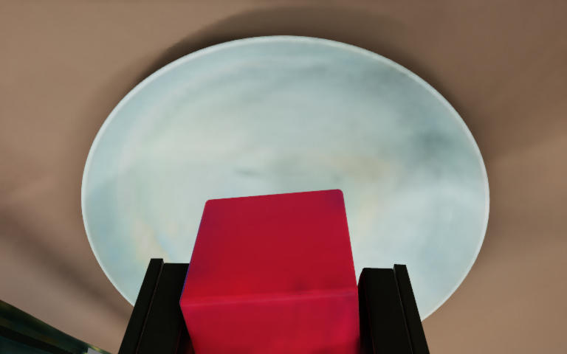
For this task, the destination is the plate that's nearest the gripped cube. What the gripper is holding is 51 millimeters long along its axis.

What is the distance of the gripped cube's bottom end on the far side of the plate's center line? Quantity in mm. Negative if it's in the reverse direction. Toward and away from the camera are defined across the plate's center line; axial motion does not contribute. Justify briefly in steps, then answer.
Leading end at [280, 244], plate at [284, 235]
Gap along the axis ≈ 30.0 mm
Pushed straight in, it lands at [282, 199]
Its miss has a component of 36.1 px nearer to the camera
Scale that way ≈ 1.77 px/mm
Offset = 36.1 / 1.77 = 20.4 mm
Answer: -20.4
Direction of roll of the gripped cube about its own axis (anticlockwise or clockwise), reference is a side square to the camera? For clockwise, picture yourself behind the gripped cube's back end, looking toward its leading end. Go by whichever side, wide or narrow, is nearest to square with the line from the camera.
Anticlockwise
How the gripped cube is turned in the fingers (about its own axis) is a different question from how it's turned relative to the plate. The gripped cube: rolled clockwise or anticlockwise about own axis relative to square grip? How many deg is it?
Anticlockwise, 8°
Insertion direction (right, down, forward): [0.02, -0.54, 0.84]
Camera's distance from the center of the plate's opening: 22.6 cm
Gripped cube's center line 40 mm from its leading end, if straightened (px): [278, 328]
